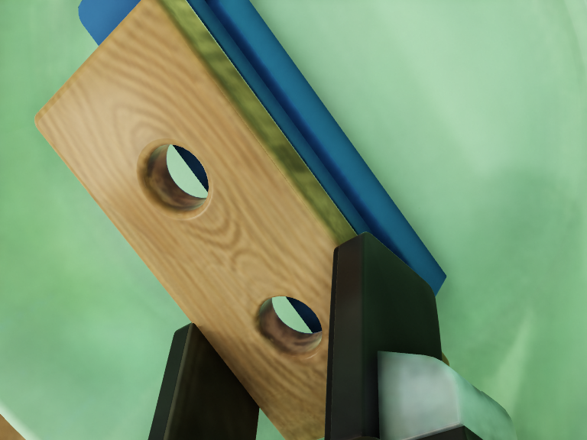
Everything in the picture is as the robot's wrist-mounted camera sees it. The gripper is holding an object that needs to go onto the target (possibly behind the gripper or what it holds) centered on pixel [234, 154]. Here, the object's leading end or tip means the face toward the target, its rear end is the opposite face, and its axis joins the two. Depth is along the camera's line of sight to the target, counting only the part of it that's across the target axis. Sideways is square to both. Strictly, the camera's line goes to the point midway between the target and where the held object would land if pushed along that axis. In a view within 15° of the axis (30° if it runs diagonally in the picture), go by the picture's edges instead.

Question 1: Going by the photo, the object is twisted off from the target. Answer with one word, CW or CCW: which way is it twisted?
CW

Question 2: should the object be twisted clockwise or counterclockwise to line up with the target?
counterclockwise

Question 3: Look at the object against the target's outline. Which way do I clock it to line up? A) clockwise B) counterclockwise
B

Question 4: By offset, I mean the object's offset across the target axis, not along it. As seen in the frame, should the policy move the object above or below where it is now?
Above

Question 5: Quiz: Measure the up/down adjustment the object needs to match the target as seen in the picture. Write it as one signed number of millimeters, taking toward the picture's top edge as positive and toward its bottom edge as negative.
+15 mm

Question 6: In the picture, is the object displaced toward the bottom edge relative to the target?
Yes

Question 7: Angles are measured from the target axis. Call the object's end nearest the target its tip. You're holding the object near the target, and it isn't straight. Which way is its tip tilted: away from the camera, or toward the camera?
away

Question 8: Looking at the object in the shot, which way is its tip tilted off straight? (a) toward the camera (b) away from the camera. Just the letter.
b

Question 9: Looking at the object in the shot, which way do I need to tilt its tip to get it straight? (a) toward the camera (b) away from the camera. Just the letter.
a
